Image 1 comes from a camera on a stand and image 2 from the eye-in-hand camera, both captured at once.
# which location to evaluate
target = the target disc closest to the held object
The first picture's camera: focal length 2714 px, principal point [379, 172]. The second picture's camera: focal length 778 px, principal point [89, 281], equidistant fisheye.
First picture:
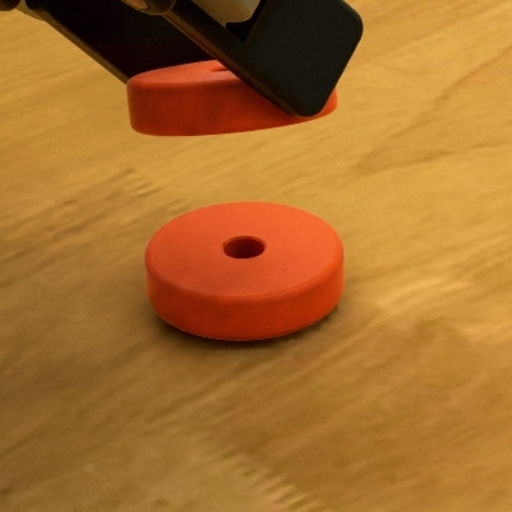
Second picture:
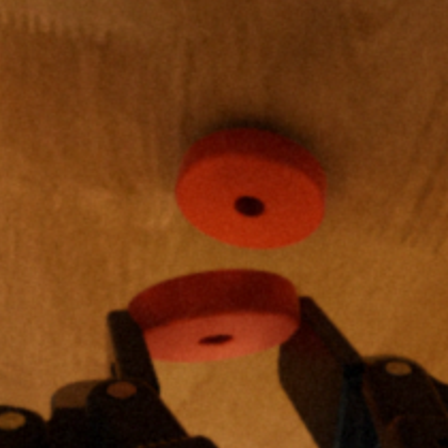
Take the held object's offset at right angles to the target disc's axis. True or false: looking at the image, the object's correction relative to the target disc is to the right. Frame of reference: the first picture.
True

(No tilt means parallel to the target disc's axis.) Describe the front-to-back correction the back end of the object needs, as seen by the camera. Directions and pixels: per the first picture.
Leaning toward the camera

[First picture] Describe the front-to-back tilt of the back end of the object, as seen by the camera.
Leaning away from the camera

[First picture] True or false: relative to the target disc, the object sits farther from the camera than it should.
False

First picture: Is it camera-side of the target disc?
Yes.

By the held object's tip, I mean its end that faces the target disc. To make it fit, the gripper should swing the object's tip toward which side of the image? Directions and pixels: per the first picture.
Left

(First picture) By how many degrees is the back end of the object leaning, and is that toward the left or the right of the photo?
4°, toward the left.
